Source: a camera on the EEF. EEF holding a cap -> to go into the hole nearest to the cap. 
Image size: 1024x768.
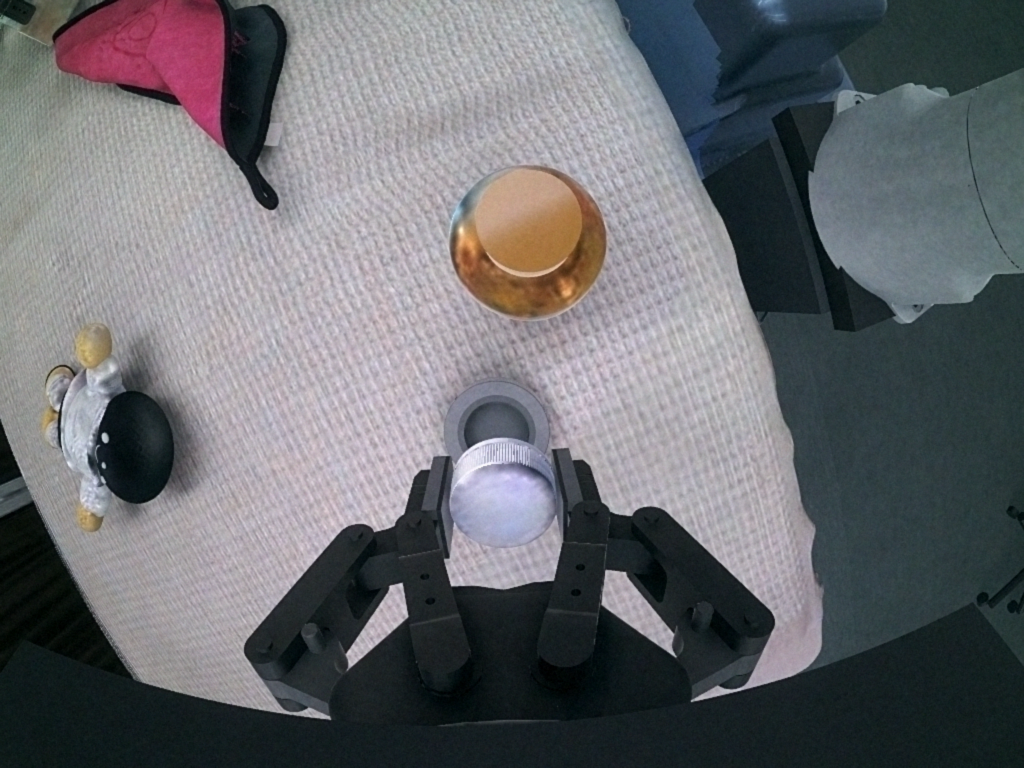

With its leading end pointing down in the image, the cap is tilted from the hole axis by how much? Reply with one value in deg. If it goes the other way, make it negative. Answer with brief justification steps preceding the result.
Leading end at [503, 482]
10 mm back along its center line: [503, 496]
If it were straight, that would be at [503, 491]
The difference has a component of 5.6 px down in the image
At about 2.48 px/mm, that's 5.6 / 2.48 = 2.3 mm
Its back end leans asin(2.3 / 10) = 13° that way, so its leading end points up in the image
Answer: -13
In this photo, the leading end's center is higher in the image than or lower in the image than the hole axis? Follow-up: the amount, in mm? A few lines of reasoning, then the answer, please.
Leading end at [503, 482], hole at [496, 433]
Gap along the axis ≈ 124.2 mm
Pushed straight in, it lands at [506, 414]
Its miss has a component of 19.2 px up in the image
Scale that way ≈ 1.52 px/mm
Offset = 19.2 / 1.52 = 12.6 mm
Answer: Higher, 12.6 mm
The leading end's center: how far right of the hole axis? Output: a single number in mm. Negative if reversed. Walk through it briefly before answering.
Leading end at [503, 482], hole at [496, 433]
Gap along the axis ≈ 124.2 mm
Pushed straight in, it lands at [506, 414]
Its miss has a component of 9.7 px right
Scale that way ≈ 1.57 px/mm
Offset = 9.7 / 1.57 = 6.2 mm
Answer: +6.2
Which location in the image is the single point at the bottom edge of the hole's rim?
[496, 464]
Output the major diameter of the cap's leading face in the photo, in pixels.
102 px
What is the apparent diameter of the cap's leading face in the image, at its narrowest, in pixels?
85 px
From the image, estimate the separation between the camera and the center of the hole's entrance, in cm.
31.6 cm
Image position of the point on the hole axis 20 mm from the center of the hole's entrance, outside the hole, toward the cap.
[495, 442]
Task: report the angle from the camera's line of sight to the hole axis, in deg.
15°
